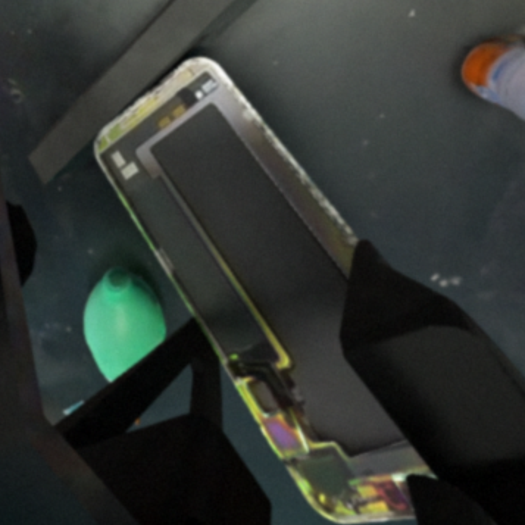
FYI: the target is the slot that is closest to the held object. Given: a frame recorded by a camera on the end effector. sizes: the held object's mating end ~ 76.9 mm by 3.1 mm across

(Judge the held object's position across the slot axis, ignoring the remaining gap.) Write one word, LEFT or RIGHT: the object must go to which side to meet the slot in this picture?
RIGHT

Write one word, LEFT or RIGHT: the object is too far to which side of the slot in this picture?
LEFT

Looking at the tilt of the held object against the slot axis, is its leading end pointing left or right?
Right

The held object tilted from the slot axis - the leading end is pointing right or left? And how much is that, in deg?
Right, 4°

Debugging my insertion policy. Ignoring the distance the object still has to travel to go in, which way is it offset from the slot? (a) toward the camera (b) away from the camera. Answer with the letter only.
a

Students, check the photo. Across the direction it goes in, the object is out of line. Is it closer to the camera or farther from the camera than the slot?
Closer

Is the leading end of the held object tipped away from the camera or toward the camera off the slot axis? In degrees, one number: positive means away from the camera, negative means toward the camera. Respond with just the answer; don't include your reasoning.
-3

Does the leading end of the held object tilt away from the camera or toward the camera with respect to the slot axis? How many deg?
Toward, 3°
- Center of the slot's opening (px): (149, 90)
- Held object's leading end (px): (140, 97)
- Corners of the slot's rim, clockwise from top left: (95, 140), (205, 32), (210, 33), (103, 137)
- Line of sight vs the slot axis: 78°
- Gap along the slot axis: 2.1 mm
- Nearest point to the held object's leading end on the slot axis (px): (151, 93)
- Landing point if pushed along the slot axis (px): (137, 93)
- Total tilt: 5°
